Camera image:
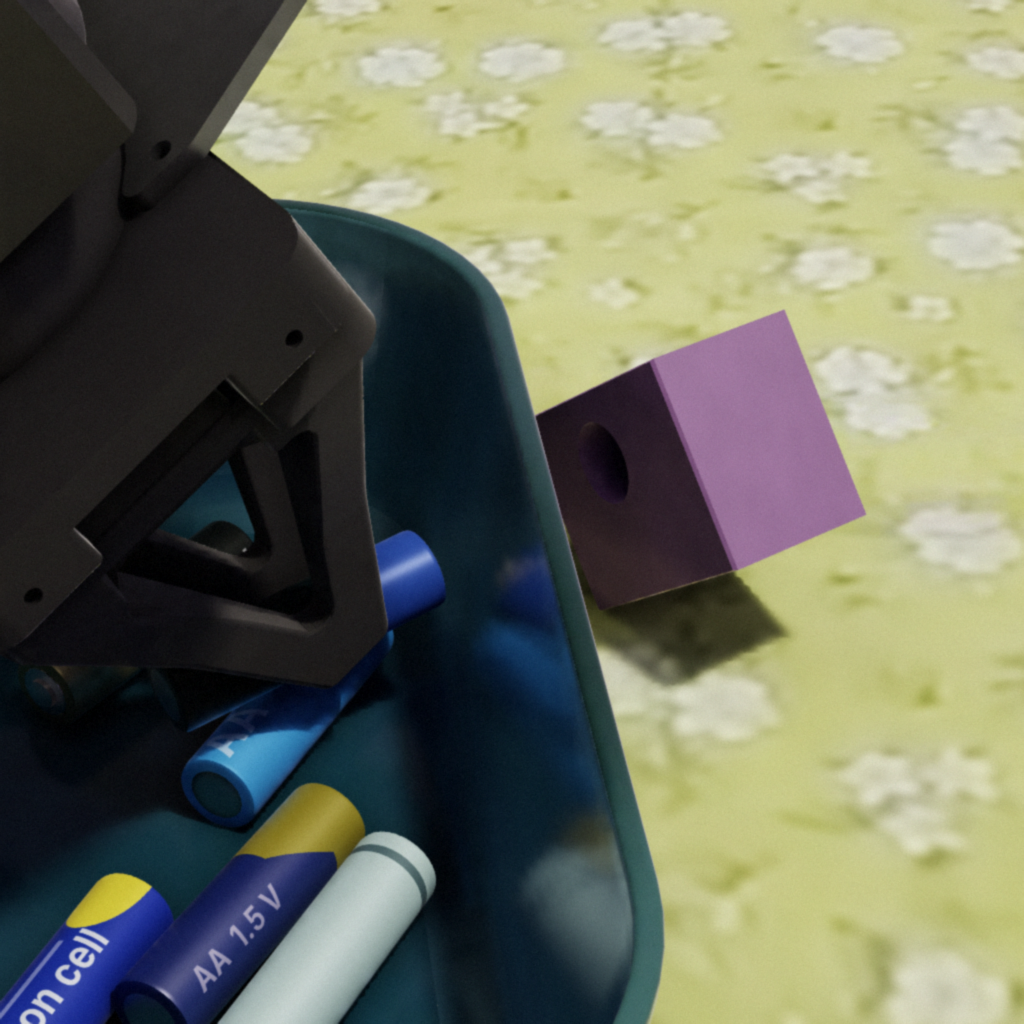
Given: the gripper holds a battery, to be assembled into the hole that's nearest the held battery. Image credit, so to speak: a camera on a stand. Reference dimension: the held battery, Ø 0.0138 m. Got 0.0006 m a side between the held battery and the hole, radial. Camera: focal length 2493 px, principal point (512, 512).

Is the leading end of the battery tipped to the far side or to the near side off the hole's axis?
near side
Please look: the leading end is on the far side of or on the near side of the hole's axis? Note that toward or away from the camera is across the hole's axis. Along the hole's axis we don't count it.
near side
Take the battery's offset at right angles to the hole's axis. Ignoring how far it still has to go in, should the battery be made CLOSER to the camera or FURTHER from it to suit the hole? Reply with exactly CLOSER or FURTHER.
FURTHER
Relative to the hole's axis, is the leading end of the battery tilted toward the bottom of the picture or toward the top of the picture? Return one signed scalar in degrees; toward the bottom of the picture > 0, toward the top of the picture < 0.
-4
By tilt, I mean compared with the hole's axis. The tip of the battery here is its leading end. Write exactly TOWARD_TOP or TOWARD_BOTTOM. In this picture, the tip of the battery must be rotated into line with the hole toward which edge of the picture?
TOWARD_BOTTOM
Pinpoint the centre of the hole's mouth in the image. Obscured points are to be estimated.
(603, 463)
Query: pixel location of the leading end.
(432, 563)
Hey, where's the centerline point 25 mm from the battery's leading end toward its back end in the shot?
(303, 626)
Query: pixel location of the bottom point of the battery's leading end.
(448, 597)
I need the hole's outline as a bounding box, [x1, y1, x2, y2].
[578, 422, 628, 503]
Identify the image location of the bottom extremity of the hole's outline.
(619, 503)
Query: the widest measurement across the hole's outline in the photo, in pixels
86
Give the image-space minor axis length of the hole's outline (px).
42
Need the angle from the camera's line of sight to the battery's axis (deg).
69
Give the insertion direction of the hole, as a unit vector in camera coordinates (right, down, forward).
[0.83, -0.33, 0.46]
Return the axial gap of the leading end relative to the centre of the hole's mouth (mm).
38.4
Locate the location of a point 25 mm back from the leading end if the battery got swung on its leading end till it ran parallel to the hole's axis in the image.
(301, 615)
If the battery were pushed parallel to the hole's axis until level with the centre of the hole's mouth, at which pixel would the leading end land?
(618, 488)
